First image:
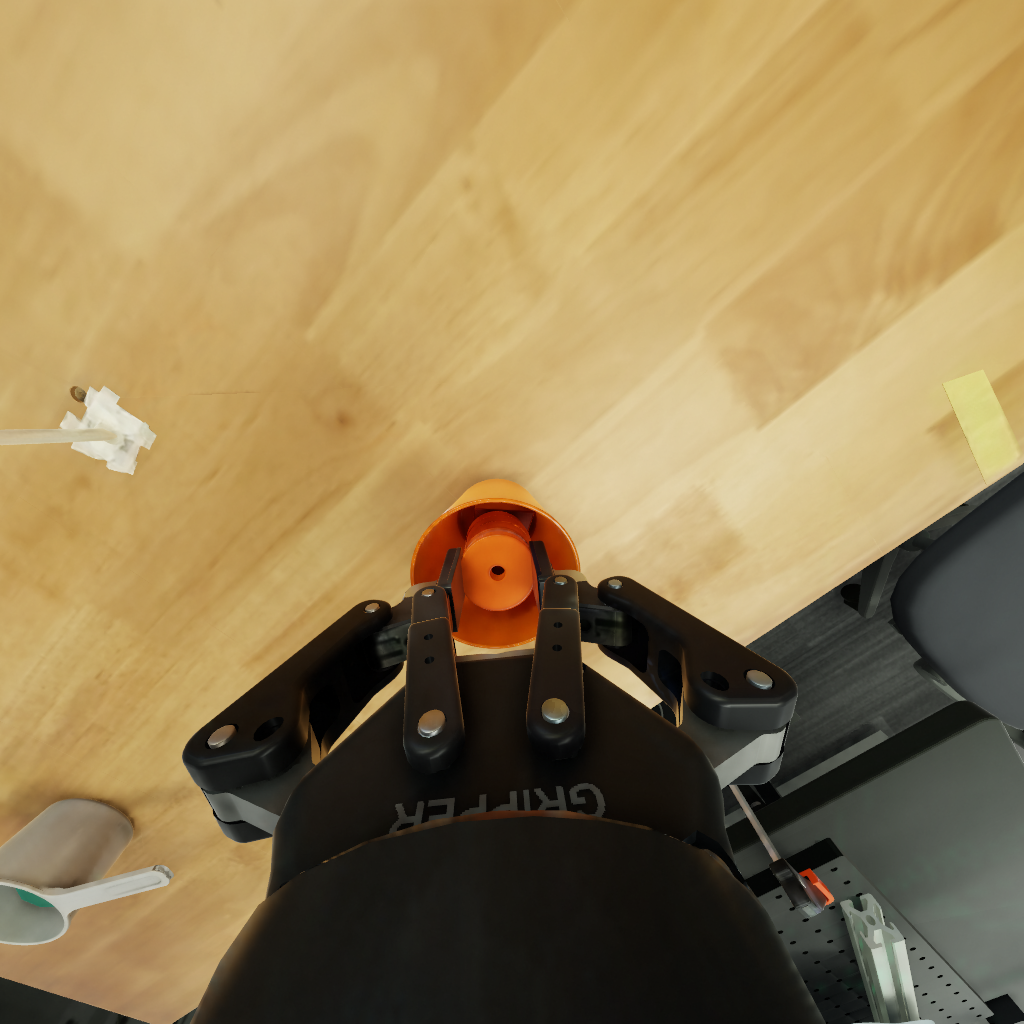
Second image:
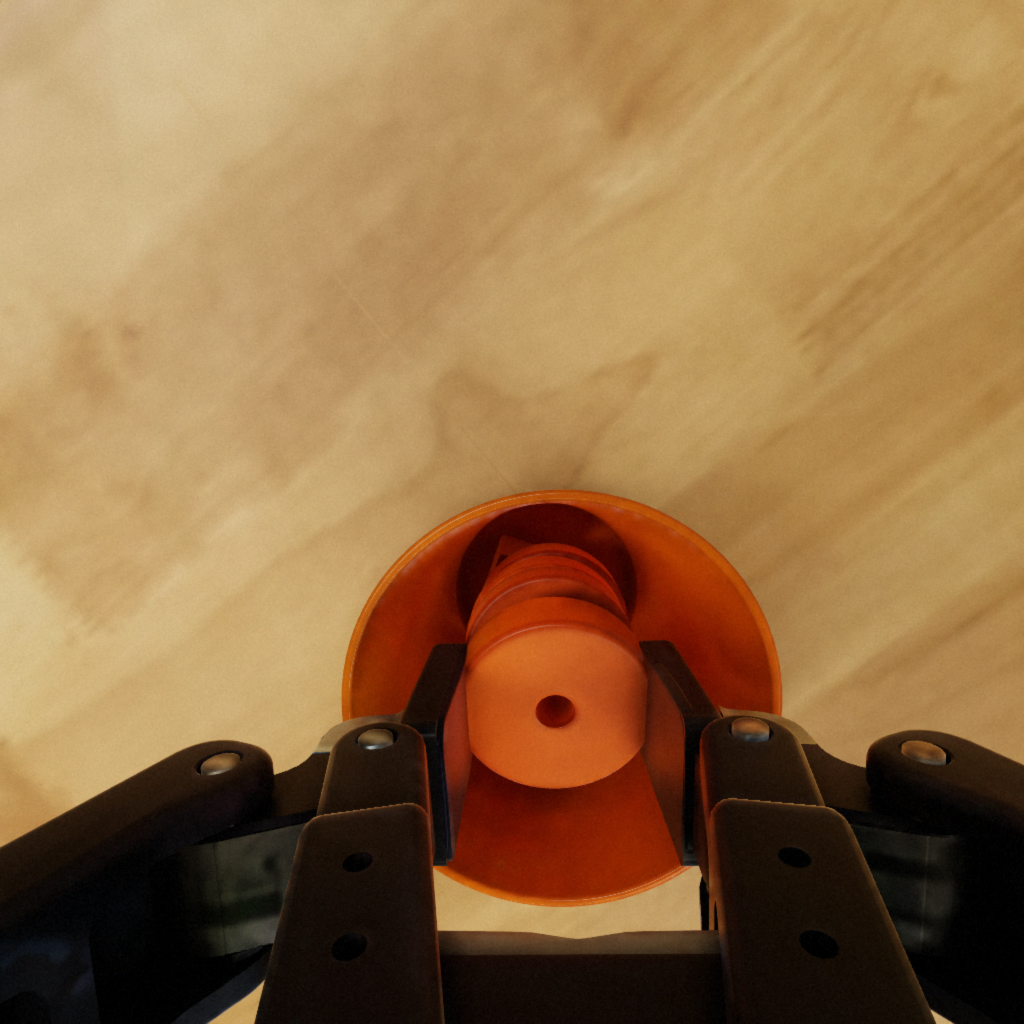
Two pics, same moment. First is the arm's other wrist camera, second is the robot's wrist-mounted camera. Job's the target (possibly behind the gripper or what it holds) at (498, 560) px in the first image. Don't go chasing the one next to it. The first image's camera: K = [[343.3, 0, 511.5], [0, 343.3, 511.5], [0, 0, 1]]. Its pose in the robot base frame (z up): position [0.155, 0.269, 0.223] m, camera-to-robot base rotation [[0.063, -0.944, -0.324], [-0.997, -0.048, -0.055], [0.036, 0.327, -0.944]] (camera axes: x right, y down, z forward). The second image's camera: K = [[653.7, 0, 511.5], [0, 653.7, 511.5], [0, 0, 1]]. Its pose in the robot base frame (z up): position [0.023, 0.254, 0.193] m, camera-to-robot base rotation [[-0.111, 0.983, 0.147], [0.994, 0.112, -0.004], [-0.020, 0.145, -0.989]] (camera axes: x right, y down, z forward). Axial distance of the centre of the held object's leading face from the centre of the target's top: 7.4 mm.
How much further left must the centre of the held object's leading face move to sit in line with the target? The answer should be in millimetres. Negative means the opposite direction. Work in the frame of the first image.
-0.1
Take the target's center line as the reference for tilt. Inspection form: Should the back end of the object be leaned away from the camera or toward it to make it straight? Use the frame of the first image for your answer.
The back end should be leaned 13° away from the camera.
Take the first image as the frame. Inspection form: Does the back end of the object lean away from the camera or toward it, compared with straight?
The back end leans 13° toward the camera.
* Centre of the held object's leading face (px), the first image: (498, 567)
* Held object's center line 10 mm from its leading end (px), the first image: (498, 573)
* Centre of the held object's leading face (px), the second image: (552, 678)
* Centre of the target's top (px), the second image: (550, 663)
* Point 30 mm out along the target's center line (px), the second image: (557, 732)
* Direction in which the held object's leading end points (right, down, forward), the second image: [0.02, -0.37, 0.93]
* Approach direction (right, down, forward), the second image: [0.02, -0.15, 0.99]
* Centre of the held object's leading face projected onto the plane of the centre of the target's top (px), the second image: (551, 664)
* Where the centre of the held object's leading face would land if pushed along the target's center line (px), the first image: (498, 560)
